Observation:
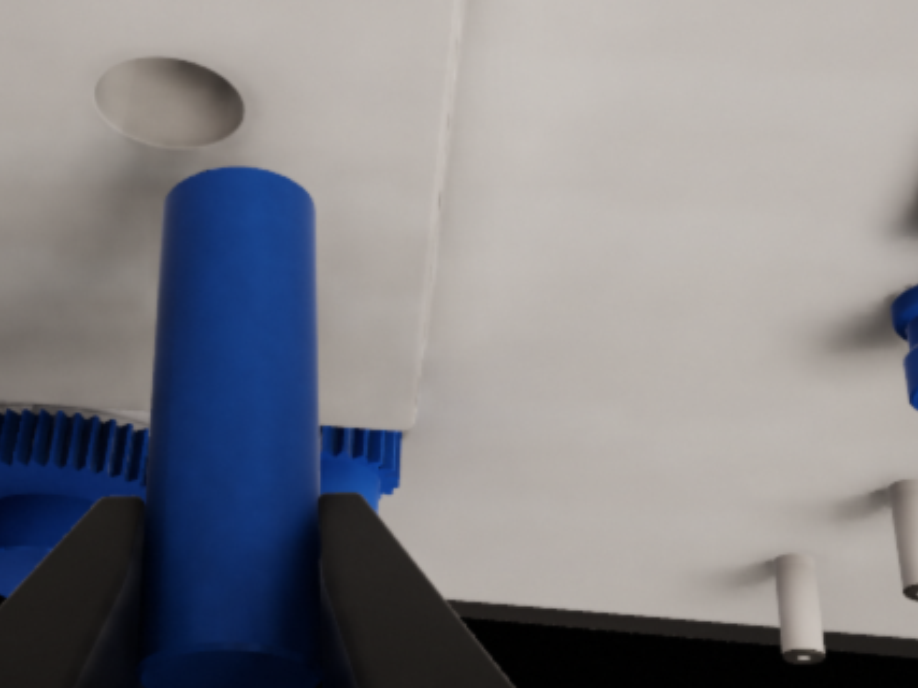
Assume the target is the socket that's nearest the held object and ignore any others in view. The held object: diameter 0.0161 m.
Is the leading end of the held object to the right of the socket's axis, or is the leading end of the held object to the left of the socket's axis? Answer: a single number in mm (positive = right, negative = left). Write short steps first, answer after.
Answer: Leading end at (239,209), socket at (168,105)
Gap along the axis ≈ 15.0 mm
Pushed straight in, it lands at (253,96)
Its miss has a component of 82.9 px right
Scale that way ≈ 8.94 px/mm
Offset = 82.9 / 8.94 = 9.3 mm
=> 9.3

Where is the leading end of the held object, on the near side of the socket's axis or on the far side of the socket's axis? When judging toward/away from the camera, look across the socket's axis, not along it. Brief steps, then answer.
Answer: Leading end at (239,209), socket at (168,105)
Gap along the axis ≈ 15.0 mm
Pushed straight in, it lands at (253,96)
Its miss has a component of 21.1 px to the near side
Scale that way ≈ 5.32 px/mm
Offset = 21.1 / 5.32 = 4.0 mm
=> Near side

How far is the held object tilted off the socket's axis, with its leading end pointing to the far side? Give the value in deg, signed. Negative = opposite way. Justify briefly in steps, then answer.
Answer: Leading end at (239,209)
30 mm back along its center line: (233,470)
If it were straight, that would be at (204,475)
The difference has a component of 6.8 px to the near side
At about 4.29 px/mm, that's 6.8 / 4.29 = 1.6 mm
Its tail end leans asin(1.6 / 30) = 3° that way, so its leading end points to the far side
=> 3

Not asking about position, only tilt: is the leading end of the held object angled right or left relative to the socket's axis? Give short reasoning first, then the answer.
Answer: Leading end at (239,209)
30 mm back along its center line: (233,470)
If it were straight, that would be at (204,475)
The difference has a component of 27.3 px right
At about 10.65 px/mm, that's 27.3 / 10.65 = 2.6 mm
Its tail end leans asin(2.6 / 30) = 5° that way, so its leading end points left
=> Left

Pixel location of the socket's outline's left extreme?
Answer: (94,94)

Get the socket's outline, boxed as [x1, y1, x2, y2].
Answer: [96, 58, 241, 148]

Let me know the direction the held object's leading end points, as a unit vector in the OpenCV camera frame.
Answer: [0.00, -0.79, 0.61]

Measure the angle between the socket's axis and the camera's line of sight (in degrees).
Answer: 54°
